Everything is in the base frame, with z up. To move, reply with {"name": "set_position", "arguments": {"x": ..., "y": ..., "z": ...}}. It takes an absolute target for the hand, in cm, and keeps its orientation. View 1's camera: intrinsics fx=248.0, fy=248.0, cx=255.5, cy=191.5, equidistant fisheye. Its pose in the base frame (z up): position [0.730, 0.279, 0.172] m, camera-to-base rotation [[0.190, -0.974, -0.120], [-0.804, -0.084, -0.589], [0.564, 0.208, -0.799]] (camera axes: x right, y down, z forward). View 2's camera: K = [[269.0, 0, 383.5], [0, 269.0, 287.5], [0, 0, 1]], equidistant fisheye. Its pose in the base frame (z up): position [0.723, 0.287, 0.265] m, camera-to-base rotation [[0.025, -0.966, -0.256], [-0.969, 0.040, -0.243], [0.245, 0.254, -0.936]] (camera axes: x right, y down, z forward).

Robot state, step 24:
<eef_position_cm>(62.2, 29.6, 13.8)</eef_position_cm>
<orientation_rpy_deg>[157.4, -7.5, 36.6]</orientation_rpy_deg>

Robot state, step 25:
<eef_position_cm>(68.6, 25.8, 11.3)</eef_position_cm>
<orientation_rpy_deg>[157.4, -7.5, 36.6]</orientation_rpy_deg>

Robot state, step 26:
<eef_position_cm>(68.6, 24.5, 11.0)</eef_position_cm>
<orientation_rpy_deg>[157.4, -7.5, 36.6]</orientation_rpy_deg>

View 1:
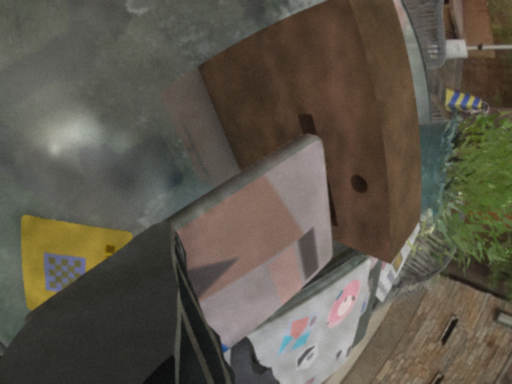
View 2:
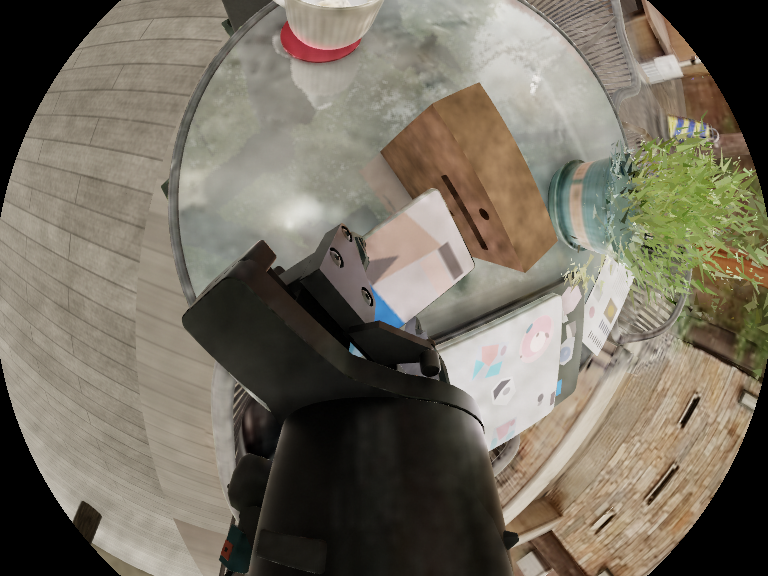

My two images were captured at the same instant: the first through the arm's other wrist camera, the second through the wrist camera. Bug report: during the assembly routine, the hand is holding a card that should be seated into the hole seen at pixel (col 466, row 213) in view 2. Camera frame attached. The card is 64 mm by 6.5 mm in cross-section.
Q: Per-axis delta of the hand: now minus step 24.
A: (6.4, -5.1, -2.8)

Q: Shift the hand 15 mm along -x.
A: {"name": "set_position", "arguments": {"x": 67.1, "y": 24.5, "z": 11.0}}
